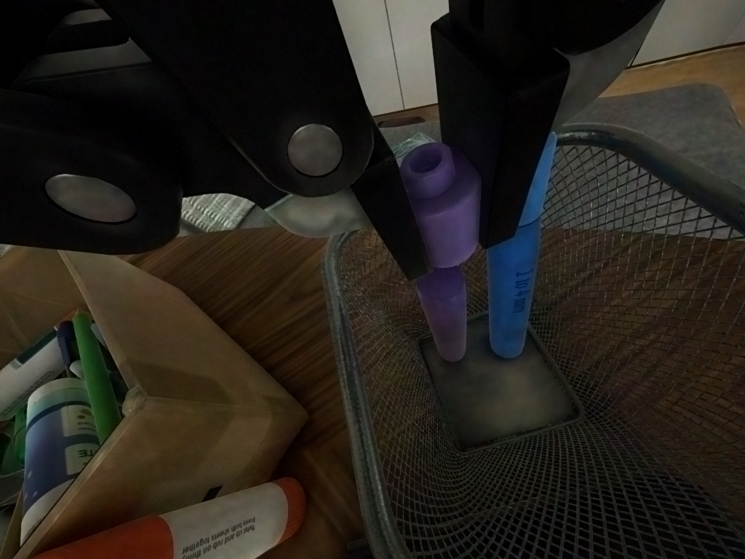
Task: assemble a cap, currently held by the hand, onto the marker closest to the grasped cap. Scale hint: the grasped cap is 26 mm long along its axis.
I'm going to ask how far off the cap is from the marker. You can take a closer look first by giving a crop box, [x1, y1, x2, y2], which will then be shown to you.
[280, 60, 550, 330]
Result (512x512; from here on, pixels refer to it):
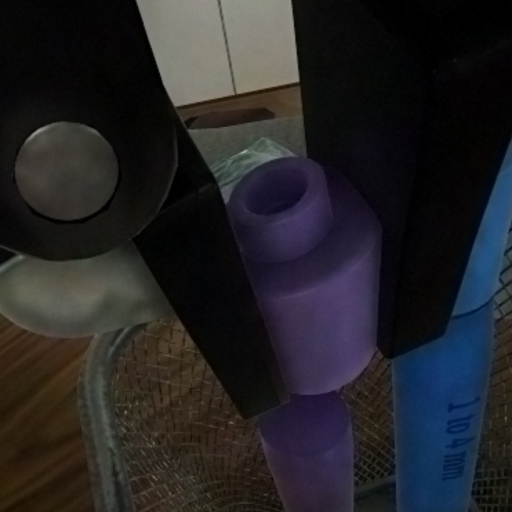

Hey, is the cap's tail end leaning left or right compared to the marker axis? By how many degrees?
left, 5°

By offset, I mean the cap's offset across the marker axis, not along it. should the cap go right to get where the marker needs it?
no

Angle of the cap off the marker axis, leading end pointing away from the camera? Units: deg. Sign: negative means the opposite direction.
3

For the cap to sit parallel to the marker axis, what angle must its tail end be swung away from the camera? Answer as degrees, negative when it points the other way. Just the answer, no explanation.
3
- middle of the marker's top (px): [302, 417]
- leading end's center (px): [313, 346]
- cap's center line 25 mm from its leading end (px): [278, 195]
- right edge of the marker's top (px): [350, 412]
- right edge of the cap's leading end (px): [376, 335]
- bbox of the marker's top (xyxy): [257, 379, 350, 457]
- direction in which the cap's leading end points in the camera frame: [0.37, 0.43, 0.82]
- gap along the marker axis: 20 mm
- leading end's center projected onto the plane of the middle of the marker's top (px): [318, 419]
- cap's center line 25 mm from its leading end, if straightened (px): [301, 180]
